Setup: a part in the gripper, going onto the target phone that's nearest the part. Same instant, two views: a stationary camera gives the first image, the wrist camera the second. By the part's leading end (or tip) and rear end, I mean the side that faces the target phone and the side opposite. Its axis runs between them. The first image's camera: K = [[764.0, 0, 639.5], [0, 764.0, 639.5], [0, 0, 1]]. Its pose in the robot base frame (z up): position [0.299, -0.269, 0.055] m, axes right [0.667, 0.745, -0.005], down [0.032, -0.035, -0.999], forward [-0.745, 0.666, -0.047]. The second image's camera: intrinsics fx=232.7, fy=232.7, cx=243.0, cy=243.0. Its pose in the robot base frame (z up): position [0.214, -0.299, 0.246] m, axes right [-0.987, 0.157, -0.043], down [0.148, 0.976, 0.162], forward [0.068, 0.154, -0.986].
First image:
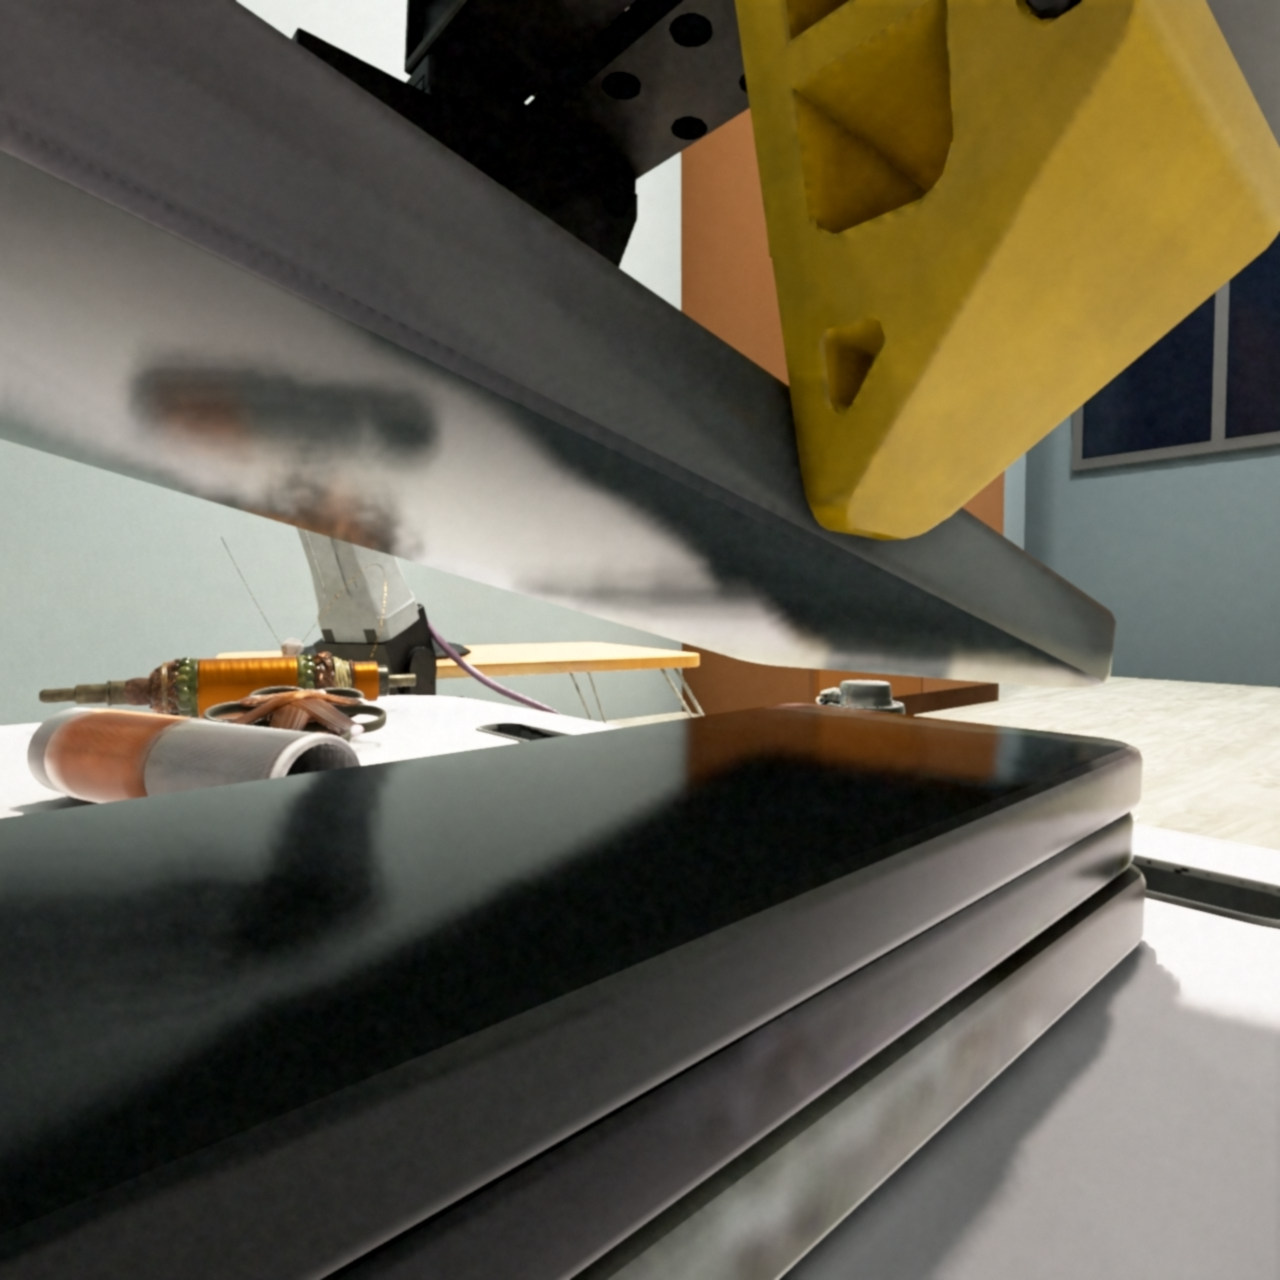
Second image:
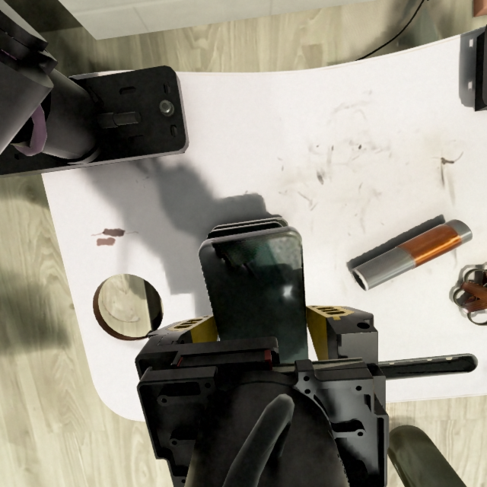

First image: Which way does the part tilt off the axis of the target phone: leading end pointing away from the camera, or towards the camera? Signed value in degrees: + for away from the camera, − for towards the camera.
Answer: -9

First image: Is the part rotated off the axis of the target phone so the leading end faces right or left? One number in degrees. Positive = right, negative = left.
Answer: -11

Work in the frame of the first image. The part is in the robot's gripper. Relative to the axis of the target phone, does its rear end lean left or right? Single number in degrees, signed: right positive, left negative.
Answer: 11

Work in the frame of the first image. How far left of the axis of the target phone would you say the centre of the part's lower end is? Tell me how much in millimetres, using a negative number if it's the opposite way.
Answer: 6.2

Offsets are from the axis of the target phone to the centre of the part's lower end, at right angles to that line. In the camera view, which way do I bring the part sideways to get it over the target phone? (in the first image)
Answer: To the right

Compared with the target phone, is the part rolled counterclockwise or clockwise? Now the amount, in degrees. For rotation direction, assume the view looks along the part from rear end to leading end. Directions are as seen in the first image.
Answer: Clockwise, 1°

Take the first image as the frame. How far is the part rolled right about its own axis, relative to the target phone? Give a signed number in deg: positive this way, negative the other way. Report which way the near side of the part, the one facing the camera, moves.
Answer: -1
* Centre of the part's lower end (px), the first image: (601, 570)
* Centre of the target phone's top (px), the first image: (650, 779)
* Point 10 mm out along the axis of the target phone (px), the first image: (650, 702)
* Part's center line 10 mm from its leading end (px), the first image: (615, 495)
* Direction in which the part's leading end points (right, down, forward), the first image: [-0.18, 0.98, -0.11]
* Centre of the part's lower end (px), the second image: (260, 314)
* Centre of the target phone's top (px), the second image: (256, 306)
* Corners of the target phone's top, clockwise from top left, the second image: (204, 232), (283, 220), (303, 374), (232, 382)
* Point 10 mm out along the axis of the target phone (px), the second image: (256, 311)
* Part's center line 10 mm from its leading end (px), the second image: (260, 322)
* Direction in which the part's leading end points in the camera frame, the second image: [0.01, -0.40, 0.92]
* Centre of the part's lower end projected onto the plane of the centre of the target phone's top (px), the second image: (259, 301)
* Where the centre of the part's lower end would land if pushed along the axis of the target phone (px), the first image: (602, 780)
